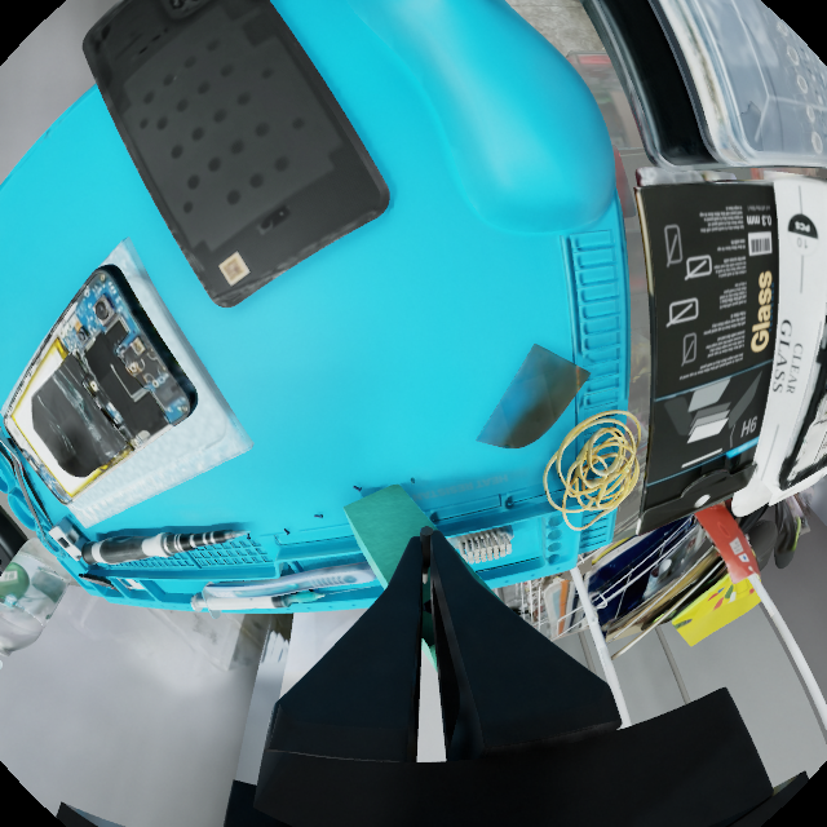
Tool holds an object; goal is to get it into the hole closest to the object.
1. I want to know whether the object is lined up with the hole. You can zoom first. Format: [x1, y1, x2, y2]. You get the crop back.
[340, 520, 470, 650]
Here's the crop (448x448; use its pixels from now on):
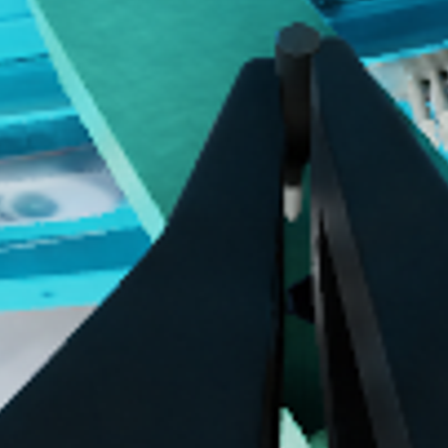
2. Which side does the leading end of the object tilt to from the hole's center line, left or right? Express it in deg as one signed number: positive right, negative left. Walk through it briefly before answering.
Leading end at (292, 217)
20 mm back along its center line: (296, 93)
If it were straight, that would be at (258, 94)
The difference has a component of 36.8 px right
At about 11.33 px/mm, that's 36.8 / 11.33 = 3.2 mm
Its rear end leans asin(3.2 / 20) = 9° that way, so its leading end points left
Answer: -9
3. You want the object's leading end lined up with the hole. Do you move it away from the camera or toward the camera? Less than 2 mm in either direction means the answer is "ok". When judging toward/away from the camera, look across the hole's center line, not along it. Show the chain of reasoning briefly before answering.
Leading end at (292, 217), hole at (312, 298)
Gap along the axis ≈ 1.2 mm
Pushed straight in, it lands at (294, 223)
Its miss has a component of 77.0 px away from the camera
Scale that way ≈ 8.28 px/mm
Offset = 77.0 / 8.28 = 9.3 mm
Answer: toward
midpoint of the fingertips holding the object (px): (293, 98)
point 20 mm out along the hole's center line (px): (279, 182)
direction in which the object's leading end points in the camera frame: [0.00, 0.86, 0.50]
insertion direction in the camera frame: [0.17, 0.86, 0.49]
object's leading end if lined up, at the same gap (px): (310, 292)
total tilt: 10 degrees
